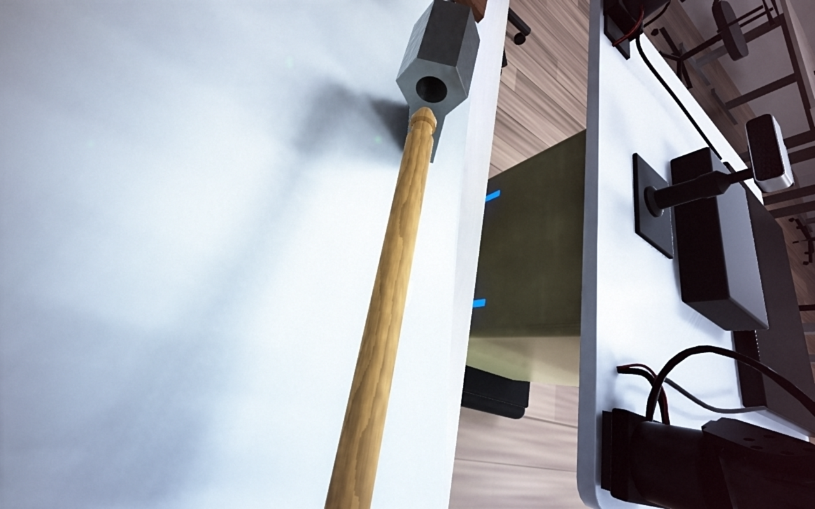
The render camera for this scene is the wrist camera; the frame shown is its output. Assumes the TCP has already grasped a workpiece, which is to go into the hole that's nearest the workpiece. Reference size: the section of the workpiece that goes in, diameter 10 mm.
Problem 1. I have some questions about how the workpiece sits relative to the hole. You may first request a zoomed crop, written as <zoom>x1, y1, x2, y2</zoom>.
<zoom>360, 50, 490, 180</zoom>
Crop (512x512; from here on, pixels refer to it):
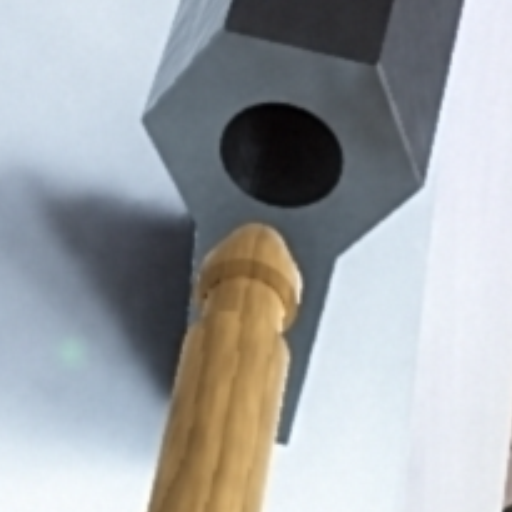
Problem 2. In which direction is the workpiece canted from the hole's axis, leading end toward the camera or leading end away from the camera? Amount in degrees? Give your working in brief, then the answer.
If it were straight, the workpiece would be seen about 46° from end-on
It's seen about 40° from end-on
Its back end leans 46 - 40 = 6° toward the camera, so its leading end points away from the camera
Answer: Away, 6 deg
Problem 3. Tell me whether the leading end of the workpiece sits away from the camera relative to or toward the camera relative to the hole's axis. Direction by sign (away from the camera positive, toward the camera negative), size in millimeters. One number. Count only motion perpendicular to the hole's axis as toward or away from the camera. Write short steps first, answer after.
Leading end at (256, 247), hole at (281, 157)
Gap along the axis ≈ 11.0 mm
Pushed straight in, it lands at (278, 165)
Its miss has a component of 8.9 px away from the camera
Scale that way ≈ 8.0 px/mm
Offset = 8.9 / 8.0 = 1.1 mm
Answer: 1.1
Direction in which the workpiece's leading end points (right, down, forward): [0.16, -0.87, 0.47]
